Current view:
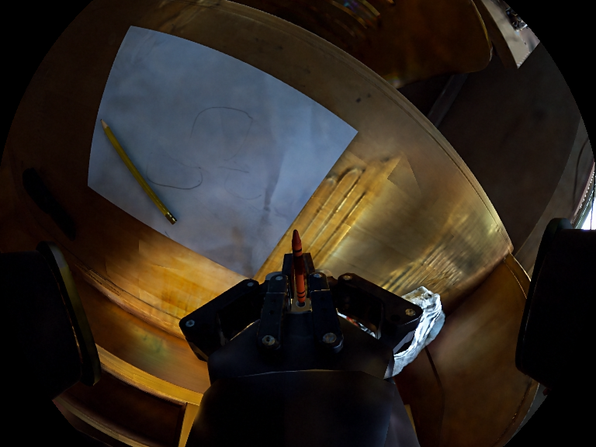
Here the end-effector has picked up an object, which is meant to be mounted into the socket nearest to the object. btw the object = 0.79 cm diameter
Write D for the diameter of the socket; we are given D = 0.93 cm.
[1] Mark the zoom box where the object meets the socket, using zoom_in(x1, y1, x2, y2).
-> zoom_in(240, 250, 340, 350)
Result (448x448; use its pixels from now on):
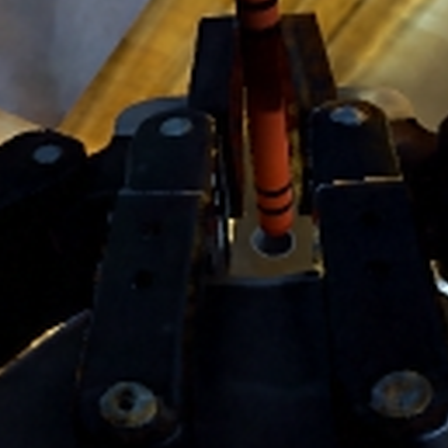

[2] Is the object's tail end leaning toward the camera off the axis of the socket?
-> yes

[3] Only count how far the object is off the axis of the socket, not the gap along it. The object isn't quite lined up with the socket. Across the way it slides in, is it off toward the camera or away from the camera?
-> toward

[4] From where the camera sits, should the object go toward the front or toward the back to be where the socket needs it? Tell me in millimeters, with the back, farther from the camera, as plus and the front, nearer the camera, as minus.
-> +1.9 mm

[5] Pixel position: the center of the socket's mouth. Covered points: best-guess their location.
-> [273, 241]

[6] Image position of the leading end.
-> [276, 223]

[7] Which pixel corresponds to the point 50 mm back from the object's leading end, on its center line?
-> [262, 66]

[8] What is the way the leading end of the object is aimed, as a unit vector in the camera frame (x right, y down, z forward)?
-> [0.06, 0.85, 0.52]

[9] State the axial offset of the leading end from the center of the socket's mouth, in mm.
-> 8.9 mm

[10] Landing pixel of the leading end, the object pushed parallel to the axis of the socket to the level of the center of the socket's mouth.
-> [272, 247]
